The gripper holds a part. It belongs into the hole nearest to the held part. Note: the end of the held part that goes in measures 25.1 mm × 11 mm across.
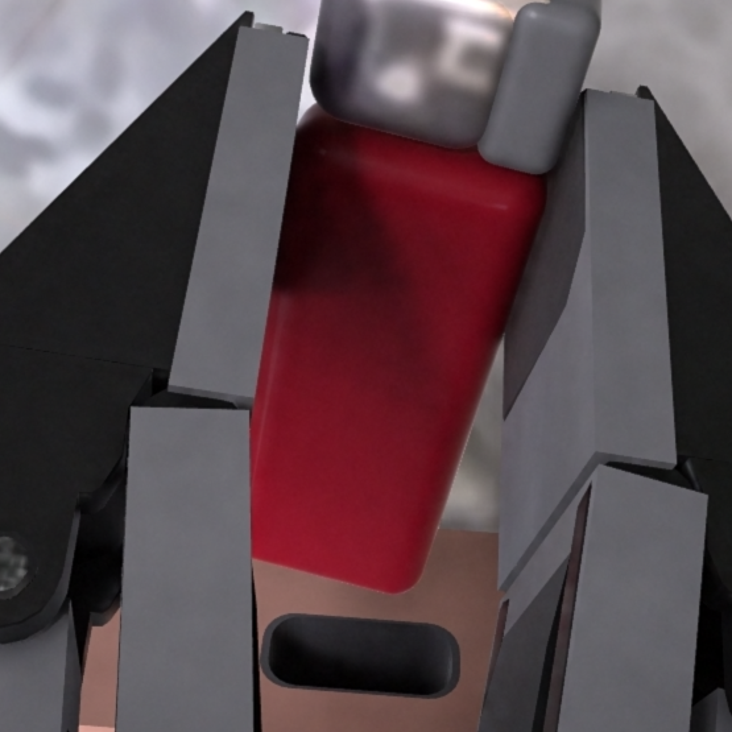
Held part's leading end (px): [323, 556]
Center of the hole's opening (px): [360, 654]
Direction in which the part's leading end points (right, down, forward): [-0.17, 0.73, 0.66]
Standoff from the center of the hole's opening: 22.5 mm
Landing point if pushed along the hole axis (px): [319, 660]
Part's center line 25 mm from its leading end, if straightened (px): [330, 414]

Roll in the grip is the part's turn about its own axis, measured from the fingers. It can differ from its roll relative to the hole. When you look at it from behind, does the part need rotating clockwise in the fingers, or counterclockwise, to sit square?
counterclockwise

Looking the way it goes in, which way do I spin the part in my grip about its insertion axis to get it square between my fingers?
Counterclockwise

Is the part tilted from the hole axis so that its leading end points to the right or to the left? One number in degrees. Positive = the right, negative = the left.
-8

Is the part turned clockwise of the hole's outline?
Yes.

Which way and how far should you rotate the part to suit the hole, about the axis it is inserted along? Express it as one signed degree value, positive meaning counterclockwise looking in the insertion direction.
+7°

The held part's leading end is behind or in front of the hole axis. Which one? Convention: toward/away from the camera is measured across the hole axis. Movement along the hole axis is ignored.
In front

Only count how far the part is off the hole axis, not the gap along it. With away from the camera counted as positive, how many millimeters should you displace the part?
1.4 mm

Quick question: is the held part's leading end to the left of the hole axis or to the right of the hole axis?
Left
